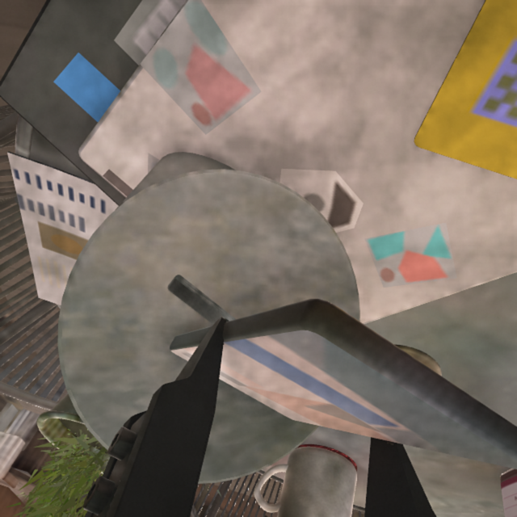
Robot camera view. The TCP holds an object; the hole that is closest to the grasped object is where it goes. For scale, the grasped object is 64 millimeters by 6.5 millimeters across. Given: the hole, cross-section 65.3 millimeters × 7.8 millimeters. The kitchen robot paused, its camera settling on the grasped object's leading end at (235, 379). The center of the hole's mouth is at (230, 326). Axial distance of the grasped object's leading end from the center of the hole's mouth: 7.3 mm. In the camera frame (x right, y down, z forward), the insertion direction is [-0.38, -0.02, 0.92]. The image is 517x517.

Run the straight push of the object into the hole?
No. Tilt the object's tail end 3.2 degrees to the left and 14.5 degrees toward the bottom of the picture, pivoting on its leading end. Turn it 5.6 degrees clockwise, as seen from its tail end. Move the object 21.0 mm toward the top of the picture. Then guide it straight in.
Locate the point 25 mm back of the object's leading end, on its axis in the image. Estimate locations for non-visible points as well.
(260, 380)
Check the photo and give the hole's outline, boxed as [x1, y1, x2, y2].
[165, 273, 288, 374]
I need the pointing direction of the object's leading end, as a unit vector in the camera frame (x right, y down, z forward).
[-0.42, 0.23, 0.88]
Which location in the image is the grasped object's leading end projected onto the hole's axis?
(236, 329)
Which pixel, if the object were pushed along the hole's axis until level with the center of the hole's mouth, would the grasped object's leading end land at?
(230, 374)
